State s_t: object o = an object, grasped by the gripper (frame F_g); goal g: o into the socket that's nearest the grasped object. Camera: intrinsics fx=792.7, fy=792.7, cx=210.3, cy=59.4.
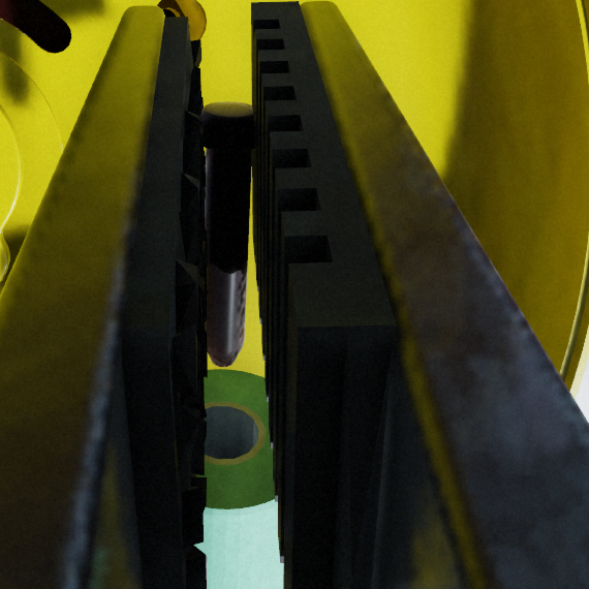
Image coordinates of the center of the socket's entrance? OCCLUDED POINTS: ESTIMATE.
(223, 431)
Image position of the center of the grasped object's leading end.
(222, 360)
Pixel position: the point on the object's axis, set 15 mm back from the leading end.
(227, 209)
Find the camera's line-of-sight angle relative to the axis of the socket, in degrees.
47
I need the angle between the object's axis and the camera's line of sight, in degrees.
58
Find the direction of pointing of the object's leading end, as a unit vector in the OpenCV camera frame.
[-0.03, 0.98, 0.20]
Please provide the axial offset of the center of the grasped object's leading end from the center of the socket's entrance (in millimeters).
14.2
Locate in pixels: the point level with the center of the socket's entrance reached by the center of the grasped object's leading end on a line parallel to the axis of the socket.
(218, 481)
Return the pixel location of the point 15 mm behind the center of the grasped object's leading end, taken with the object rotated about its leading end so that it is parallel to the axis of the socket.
(227, 217)
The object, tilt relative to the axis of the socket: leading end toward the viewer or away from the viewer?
Toward
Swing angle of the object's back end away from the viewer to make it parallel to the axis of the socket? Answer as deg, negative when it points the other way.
-6
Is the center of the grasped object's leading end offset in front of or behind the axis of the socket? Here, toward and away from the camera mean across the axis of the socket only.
In front
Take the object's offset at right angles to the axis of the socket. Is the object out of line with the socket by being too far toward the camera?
Yes
